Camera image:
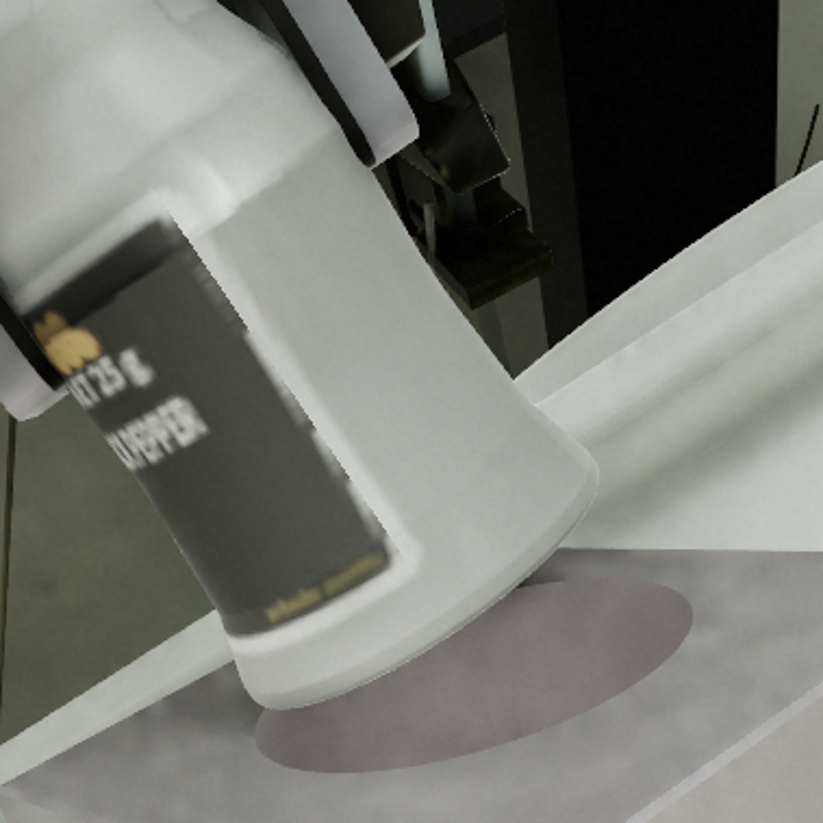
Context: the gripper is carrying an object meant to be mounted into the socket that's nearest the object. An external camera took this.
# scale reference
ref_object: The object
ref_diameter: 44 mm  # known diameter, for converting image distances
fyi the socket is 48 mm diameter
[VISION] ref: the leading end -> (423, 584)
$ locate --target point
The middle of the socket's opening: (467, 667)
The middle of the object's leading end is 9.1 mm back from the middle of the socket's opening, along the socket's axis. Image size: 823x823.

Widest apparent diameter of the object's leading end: 415 px
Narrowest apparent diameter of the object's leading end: 106 px
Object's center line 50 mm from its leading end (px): (148, 180)
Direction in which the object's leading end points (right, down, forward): [0.56, 0.78, 0.27]
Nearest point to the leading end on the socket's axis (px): (443, 588)
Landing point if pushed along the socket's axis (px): (447, 661)
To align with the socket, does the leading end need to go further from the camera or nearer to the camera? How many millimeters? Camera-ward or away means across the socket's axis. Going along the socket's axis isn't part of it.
Nearer, 3.7 mm
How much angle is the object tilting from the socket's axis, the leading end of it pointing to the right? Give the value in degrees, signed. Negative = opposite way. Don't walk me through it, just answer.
16
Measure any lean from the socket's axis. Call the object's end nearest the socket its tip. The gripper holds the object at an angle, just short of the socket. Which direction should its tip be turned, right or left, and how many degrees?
Left, 16 degrees
